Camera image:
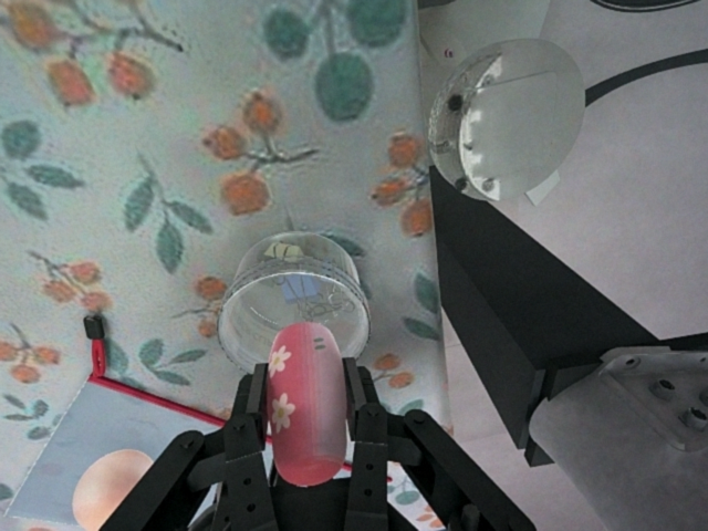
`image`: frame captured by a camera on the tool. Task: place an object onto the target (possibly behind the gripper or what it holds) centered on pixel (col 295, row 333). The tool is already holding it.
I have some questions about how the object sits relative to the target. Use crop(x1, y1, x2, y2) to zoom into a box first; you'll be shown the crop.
crop(130, 120, 500, 490)
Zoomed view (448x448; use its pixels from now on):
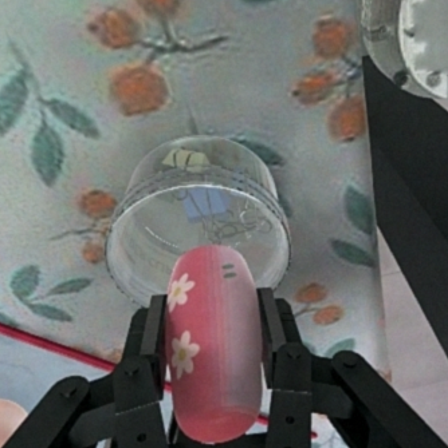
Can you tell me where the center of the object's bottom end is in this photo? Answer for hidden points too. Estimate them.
(210, 267)
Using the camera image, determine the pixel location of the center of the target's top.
(200, 258)
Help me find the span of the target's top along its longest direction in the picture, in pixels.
188
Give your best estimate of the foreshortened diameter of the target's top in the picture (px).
141
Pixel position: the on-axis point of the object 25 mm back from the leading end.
(213, 314)
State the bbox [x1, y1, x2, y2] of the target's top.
[104, 179, 291, 321]
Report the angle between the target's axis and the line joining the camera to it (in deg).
42
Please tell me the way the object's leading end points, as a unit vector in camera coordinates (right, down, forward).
[-0.16, -0.66, 0.74]
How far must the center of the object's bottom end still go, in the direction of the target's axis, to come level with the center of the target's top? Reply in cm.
1.31 cm
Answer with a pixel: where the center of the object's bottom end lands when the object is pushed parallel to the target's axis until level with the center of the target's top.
(210, 249)
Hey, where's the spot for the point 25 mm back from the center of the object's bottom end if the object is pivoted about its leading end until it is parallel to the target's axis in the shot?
(209, 307)
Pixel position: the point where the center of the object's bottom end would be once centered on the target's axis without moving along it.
(199, 276)
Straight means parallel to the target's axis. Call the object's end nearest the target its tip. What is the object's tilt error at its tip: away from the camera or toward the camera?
The tip is off by 11° toward the camera.
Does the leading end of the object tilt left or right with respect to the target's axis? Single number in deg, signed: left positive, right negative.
4
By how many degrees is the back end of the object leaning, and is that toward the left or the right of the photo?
4°, toward the right.
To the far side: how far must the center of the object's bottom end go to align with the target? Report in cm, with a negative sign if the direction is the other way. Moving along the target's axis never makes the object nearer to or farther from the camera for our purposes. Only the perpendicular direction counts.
0.63
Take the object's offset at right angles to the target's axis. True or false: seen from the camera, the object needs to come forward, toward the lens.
False
